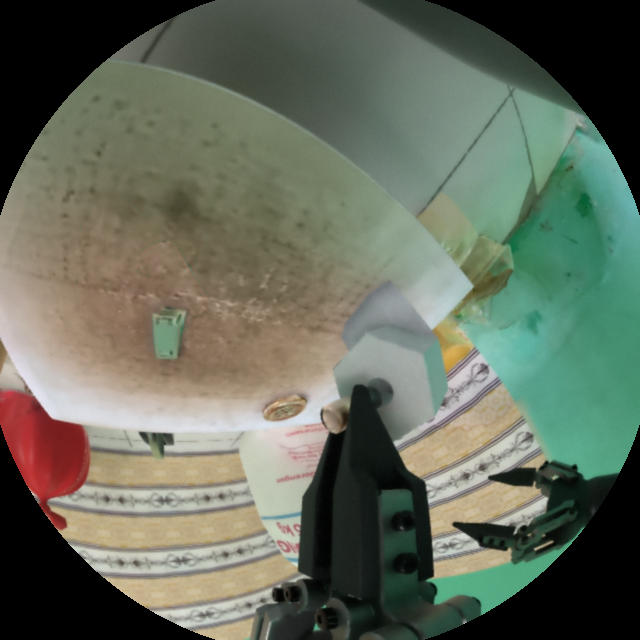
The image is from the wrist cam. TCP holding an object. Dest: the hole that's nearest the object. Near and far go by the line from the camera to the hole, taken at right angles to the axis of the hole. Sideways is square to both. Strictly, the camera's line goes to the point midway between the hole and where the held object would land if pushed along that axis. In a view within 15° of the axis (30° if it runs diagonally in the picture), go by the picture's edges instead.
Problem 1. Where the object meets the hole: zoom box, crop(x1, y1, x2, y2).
crop(320, 350, 420, 450)
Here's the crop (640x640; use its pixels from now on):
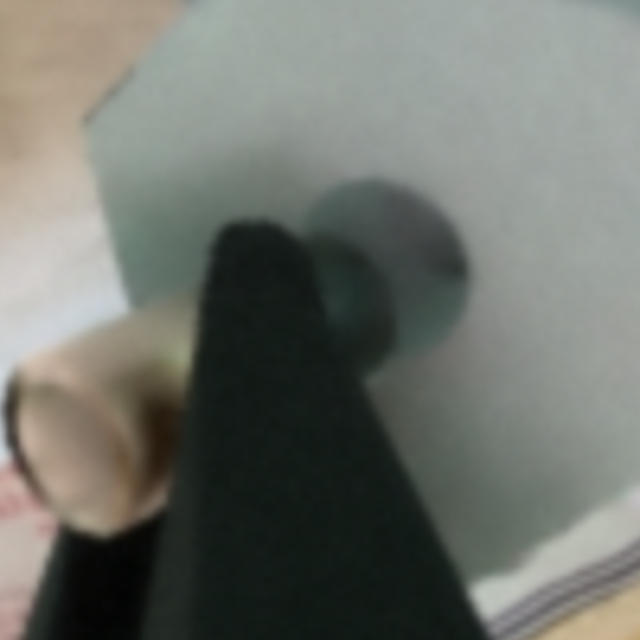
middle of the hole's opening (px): (381, 269)
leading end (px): (331, 308)
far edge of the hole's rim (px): (320, 318)
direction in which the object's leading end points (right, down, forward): [0.76, -0.10, 0.64]
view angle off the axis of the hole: 34 degrees
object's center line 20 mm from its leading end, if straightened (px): (125, 466)
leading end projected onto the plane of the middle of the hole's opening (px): (377, 270)
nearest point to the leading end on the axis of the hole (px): (335, 306)
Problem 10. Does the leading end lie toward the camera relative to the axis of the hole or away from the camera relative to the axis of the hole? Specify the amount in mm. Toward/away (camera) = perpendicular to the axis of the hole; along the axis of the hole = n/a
away, 0.3 mm
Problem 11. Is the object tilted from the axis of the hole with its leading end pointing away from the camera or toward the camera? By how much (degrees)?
toward, 7 degrees
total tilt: 9 degrees
